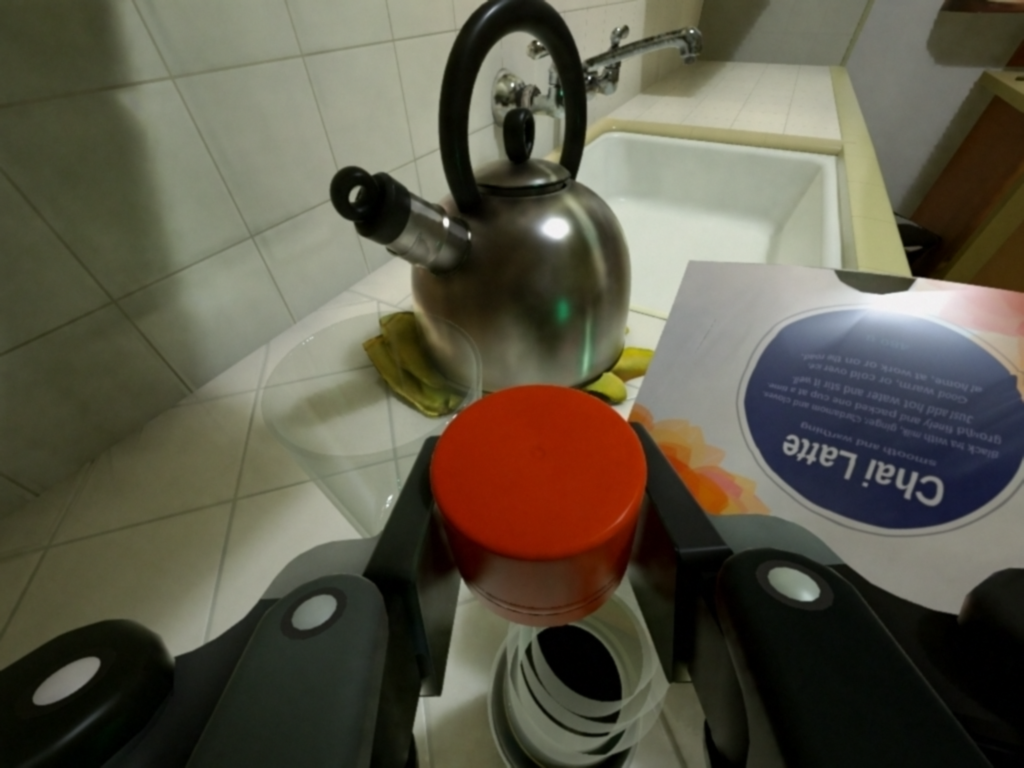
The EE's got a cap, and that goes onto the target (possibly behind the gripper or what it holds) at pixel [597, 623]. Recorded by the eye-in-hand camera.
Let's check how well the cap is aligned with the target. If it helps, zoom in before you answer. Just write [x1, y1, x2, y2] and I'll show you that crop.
[320, 268, 820, 768]
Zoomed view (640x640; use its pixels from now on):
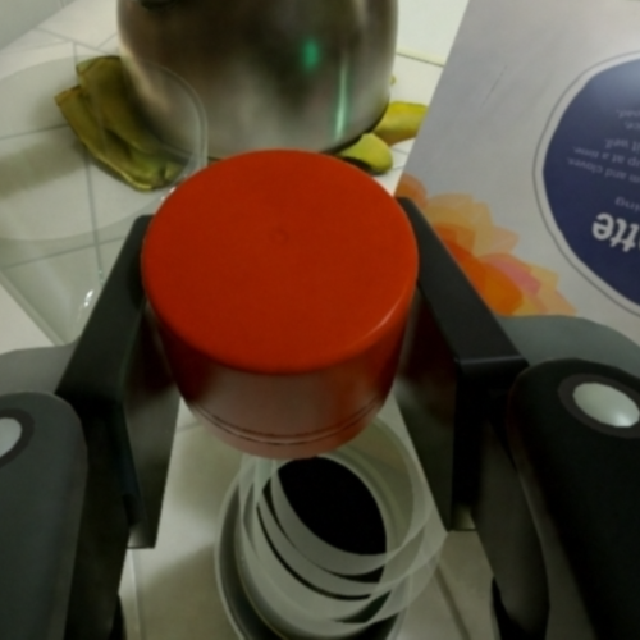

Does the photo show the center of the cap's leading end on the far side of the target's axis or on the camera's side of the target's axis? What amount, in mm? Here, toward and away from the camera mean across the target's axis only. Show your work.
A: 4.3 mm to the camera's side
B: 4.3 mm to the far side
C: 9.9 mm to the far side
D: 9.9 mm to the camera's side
Bottom at (282, 337), target at (354, 454)
Gap along the axis ≈ 6.0 mm
Pushed straight on, it lands at (280, 354)
Its miss has a component of 71.9 px away from the camera
Scale that way ≈ 7.29 px/mm
Offset = 71.9 / 7.29 = 9.9 mm
Final answer: C

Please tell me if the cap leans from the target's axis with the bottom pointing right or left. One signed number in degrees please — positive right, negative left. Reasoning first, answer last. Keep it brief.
Bottom at (282, 337)
20 mm back along its center line: (276, 249)
If it were straight, that would be at (287, 259)
The difference has a component of 13.4 px left
At about 8.65 px/mm, that's 13.4 / 8.65 = 1.5 mm
Its top leans asin(1.5 / 20) = 4° that way, so its bottom points right
Final answer: 4

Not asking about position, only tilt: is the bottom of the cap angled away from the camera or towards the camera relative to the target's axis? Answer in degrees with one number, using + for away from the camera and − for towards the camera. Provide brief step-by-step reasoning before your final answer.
Bottom at (282, 337)
20 mm back along its center line: (276, 249)
If it were straight, that would be at (287, 259)
The difference has a component of 6.8 px away from the camera
At about 7.41 px/mm, that's 6.8 / 7.41 = 0.9 mm
Its top leans asin(0.9 / 20) = 3° that way, so its bottom points towards the camera
Final answer: -3
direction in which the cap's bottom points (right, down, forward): [0.08, 0.75, 0.66]
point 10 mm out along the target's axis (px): (366, 430)
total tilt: 5°
